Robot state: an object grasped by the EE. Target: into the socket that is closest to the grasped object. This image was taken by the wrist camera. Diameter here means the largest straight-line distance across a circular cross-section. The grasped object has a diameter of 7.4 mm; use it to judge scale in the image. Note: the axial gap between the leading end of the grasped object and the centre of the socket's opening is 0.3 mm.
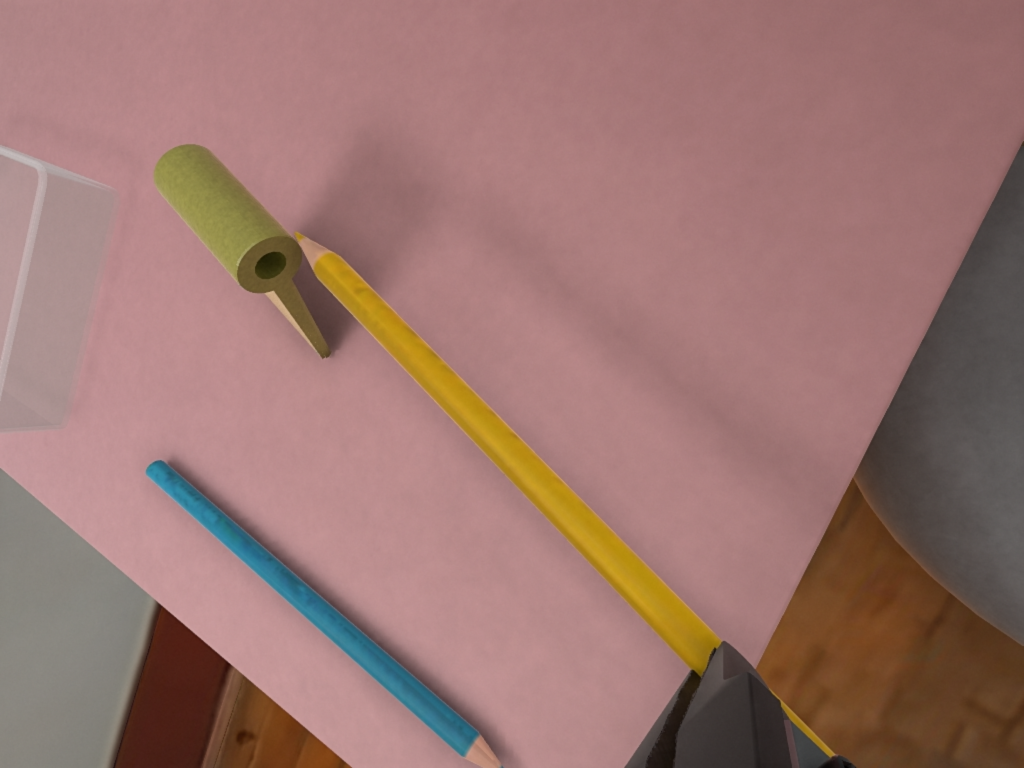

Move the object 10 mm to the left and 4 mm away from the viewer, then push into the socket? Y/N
Yes. It's already straight, so go ahead.
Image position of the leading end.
(295, 232)
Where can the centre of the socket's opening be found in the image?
(270, 265)
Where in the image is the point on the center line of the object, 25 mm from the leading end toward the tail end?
(356, 295)
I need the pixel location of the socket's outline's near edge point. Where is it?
(261, 256)
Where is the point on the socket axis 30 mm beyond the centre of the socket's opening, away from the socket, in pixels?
(342, 344)
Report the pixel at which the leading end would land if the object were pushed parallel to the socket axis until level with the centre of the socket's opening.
(294, 232)
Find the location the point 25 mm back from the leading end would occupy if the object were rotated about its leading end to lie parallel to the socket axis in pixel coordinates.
(356, 297)
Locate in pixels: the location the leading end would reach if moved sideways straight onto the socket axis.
(271, 266)
